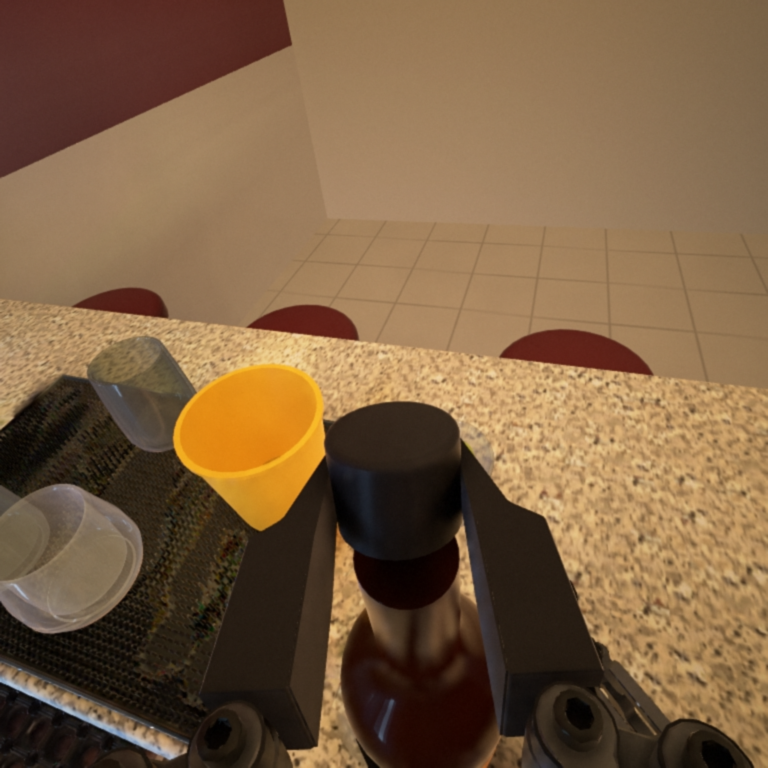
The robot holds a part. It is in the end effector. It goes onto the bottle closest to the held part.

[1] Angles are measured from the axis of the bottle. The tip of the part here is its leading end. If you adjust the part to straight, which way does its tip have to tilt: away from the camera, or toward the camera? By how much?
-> Away from the camera, 21 degrees
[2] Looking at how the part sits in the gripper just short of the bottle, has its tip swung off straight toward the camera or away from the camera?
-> Its tip has swung 21° toward the camera.
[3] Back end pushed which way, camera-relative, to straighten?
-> Toward the camera.
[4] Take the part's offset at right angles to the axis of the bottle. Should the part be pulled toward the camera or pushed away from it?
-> pulled
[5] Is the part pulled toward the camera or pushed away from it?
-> pushed
